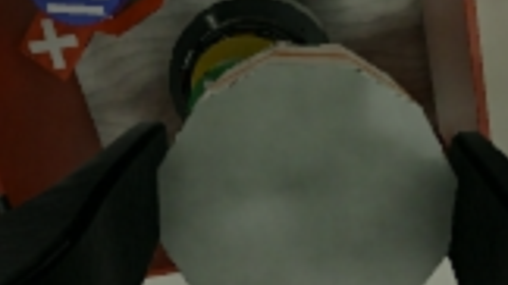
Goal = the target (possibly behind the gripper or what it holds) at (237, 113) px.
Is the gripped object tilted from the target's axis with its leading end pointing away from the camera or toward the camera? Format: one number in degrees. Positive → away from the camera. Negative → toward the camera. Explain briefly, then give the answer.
Leading end at (304, 149)
30 mm back along its center line: (304, 183)
If it were straight, that would be at (301, 193)
The difference has a component of 10.4 px toward the camera
At about 3.75 px/mm, that's 10.4 / 3.75 = 2.8 mm
Its tail end leans asin(2.8 / 30) = 5° that way, so its leading end points away from the camera
So: 5
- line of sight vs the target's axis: 19°
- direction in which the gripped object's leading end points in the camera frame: [0.04, -0.27, 0.96]
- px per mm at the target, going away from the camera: 2.9

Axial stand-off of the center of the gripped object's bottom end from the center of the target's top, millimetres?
Can't tell exactly from this far: roughly 6 to 25 mm. A closer look would help.
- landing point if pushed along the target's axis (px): (305, 128)
